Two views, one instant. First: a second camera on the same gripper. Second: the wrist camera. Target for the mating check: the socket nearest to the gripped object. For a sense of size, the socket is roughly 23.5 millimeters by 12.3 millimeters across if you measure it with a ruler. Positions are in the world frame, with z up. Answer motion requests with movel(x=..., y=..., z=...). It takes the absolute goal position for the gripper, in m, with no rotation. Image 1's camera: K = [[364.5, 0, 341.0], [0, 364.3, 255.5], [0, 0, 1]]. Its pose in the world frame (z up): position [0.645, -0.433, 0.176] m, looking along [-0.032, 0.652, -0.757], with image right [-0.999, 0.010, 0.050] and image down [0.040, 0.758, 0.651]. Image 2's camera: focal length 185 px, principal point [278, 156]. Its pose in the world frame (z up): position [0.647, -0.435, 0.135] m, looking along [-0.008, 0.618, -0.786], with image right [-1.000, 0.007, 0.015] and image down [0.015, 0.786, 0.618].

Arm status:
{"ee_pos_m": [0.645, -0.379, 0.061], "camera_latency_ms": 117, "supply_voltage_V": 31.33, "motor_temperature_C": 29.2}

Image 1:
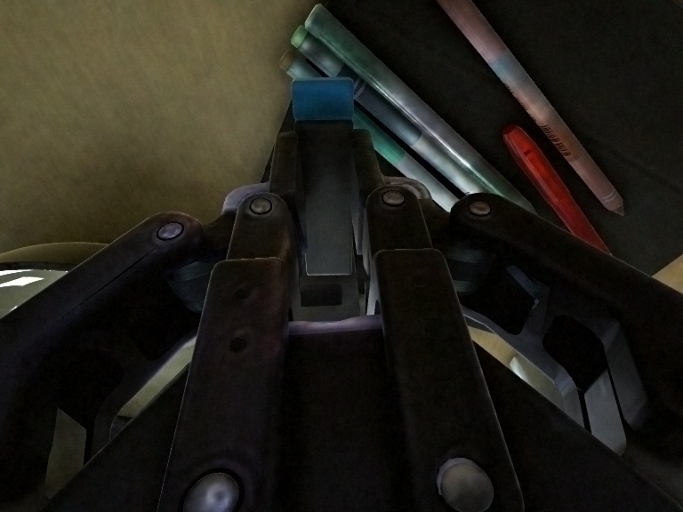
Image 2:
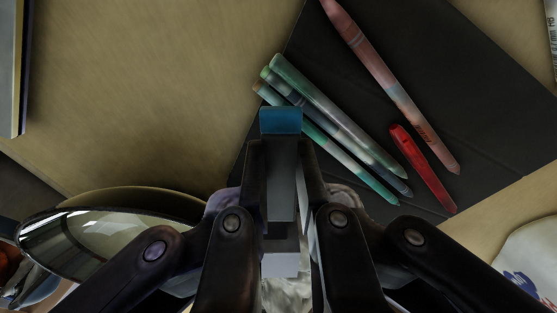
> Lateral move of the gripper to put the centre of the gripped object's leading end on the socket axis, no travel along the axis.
movel(x=0.652, y=-0.379, z=0.063)
